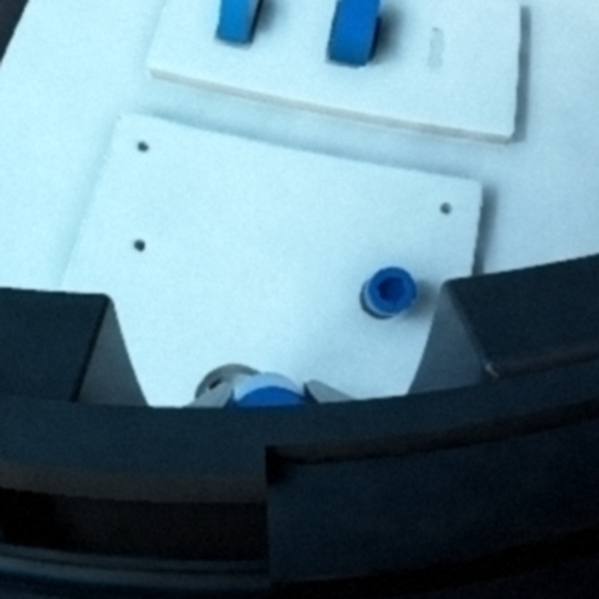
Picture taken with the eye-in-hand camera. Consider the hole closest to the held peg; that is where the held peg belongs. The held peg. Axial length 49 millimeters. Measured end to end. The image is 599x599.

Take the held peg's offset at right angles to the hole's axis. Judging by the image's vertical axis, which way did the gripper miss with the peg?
Up
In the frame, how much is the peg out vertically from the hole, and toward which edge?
1.0 mm, toward the top edge
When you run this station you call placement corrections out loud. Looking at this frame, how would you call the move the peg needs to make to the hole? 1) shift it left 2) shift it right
1
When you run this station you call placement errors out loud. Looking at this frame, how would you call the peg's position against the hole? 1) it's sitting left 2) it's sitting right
2
